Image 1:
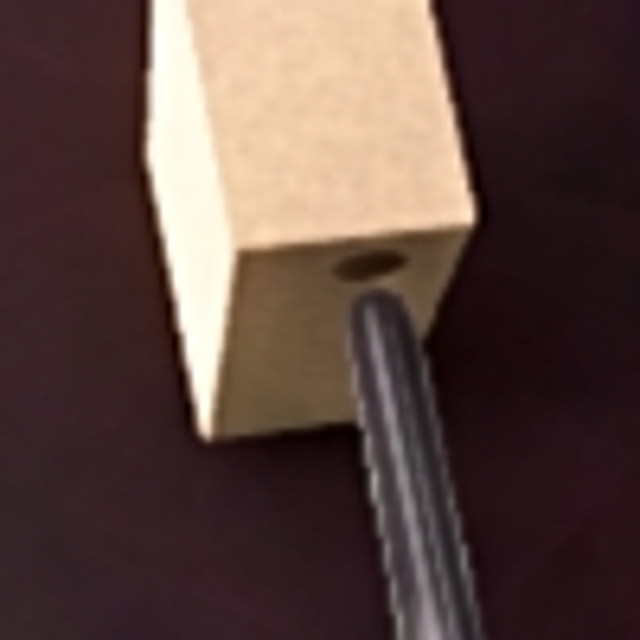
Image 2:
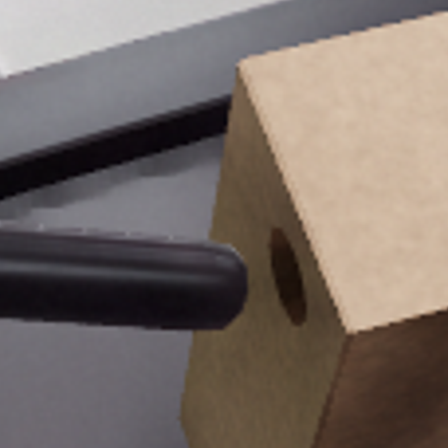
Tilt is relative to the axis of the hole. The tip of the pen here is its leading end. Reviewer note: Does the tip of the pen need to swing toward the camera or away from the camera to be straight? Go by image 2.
The tip needs to swing 20° toward the camera.
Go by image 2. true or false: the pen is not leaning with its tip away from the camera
false
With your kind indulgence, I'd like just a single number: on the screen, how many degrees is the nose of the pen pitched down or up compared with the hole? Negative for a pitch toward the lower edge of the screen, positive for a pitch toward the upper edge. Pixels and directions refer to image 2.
-16°
